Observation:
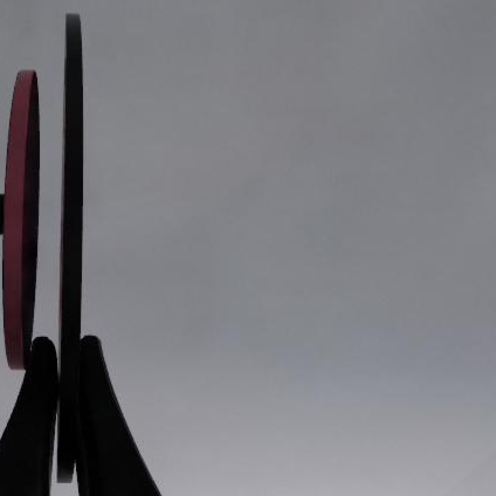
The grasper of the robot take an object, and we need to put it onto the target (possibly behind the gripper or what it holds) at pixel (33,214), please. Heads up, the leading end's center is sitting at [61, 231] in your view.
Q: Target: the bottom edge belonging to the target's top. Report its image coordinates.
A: [28, 365]

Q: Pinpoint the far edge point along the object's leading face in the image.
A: [60, 229]

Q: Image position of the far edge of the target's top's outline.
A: [38, 216]

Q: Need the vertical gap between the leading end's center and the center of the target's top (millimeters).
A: 8.6

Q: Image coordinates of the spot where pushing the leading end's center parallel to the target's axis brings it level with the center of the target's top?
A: [37, 231]

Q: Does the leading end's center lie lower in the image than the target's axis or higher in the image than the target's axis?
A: lower

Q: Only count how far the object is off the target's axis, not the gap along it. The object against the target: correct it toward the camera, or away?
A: toward the camera

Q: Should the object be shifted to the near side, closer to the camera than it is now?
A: Yes

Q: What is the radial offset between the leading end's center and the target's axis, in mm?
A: 31.9
